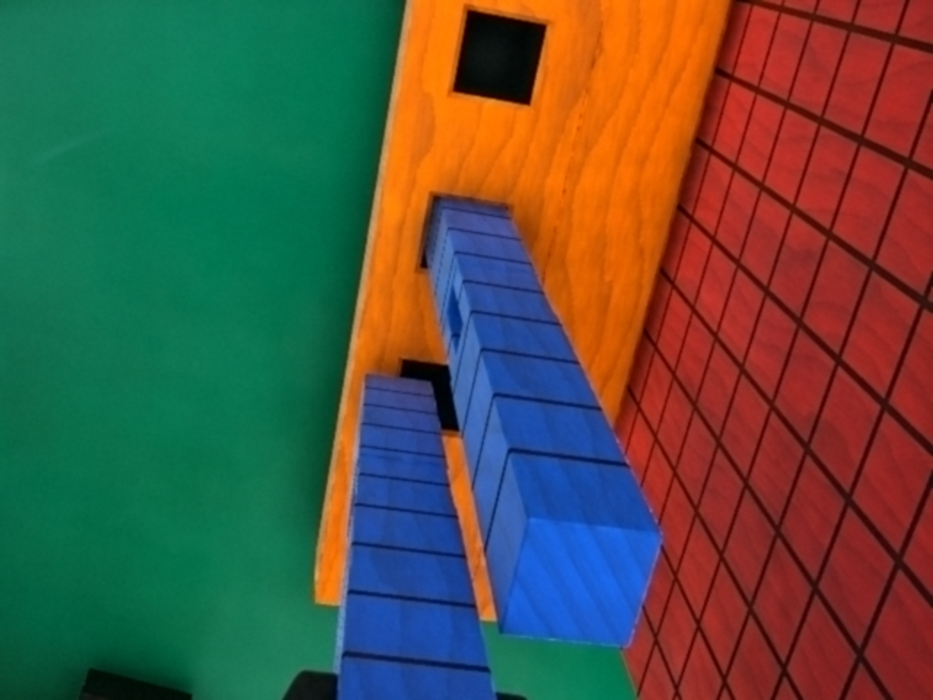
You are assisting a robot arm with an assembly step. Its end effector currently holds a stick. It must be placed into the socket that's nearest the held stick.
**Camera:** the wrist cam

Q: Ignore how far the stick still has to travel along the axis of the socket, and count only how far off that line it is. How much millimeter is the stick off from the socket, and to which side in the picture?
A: 8.5 mm to the left
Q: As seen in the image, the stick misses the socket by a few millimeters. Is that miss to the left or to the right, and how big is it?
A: To the left, 8.5 mm
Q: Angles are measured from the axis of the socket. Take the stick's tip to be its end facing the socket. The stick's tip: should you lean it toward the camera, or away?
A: toward
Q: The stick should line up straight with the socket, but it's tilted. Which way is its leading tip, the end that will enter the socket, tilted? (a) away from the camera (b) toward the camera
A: a
